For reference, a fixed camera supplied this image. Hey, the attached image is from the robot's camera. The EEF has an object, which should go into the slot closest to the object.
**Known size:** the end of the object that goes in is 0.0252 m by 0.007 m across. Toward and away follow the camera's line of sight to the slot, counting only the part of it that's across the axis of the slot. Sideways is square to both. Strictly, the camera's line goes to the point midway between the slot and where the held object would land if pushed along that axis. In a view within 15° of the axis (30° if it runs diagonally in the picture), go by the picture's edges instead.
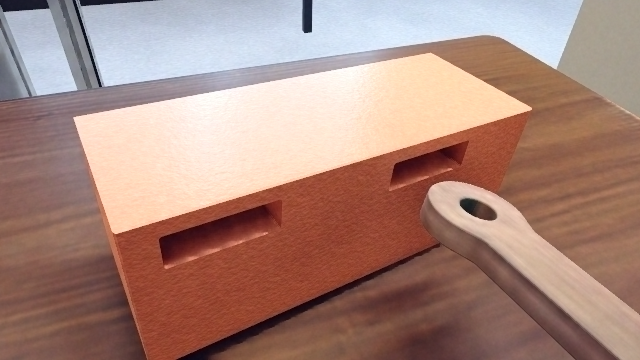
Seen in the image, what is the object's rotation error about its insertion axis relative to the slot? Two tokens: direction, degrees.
clockwise 10.9
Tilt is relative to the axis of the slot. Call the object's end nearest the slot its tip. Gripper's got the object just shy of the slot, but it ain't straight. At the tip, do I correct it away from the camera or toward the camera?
Toward
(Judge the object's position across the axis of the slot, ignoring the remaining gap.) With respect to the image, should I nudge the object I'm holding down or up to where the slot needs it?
up
